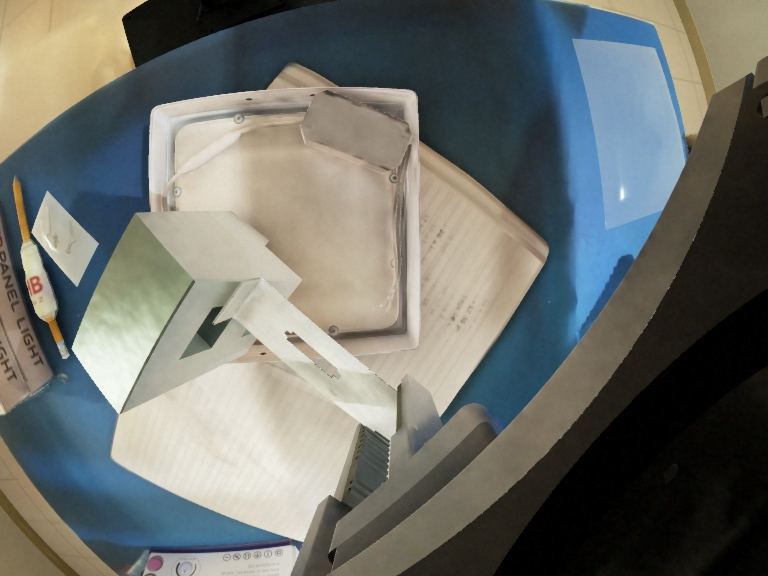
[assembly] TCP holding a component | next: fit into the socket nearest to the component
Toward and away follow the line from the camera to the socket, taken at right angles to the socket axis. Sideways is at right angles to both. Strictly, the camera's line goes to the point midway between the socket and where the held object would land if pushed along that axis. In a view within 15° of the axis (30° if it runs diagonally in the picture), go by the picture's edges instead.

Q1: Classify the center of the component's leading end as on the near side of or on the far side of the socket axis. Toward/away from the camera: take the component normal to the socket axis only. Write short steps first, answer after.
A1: Leading end at (237, 299), socket at (211, 330)
Gap along the axis ≈ 1.2 mm
Pushed straight in, it lands at (234, 296)
Its miss has a component of 5.8 px to the near side
Scale that way ≈ 0.88 px/mm
Offset = 5.8 / 0.88 = 6.6 mm
So: Near side

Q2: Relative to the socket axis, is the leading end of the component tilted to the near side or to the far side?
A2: Near side

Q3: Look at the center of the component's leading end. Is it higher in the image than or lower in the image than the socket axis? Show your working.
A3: Leading end at (237, 299), socket at (211, 330)
Gap along the axis ≈ 1.2 mm
Pushed straight in, it lands at (234, 296)
Its miss has a component of 39.9 px toward the top of the picture
Scale that way ≈ 2.76 px/mm
Offset = 39.9 / 2.76 = 14.5 mm
So: Higher

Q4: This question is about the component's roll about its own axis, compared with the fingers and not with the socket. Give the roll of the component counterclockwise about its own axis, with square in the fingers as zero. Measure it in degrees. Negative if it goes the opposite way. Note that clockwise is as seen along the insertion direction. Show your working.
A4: Across its leading end, its midline runs from (222, 319) to (252, 278)
Square in the fingers, that would run from (222, 319) to (252, 278)
So it's rolled about 0°
So: 0

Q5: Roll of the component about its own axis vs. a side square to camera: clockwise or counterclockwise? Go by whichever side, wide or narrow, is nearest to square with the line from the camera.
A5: Counterclockwise
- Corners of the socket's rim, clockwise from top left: (212, 307), (243, 303), (211, 348), (178, 360)
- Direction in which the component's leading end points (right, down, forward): [-0.76, -0.65, -0.06]
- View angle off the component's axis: 76°
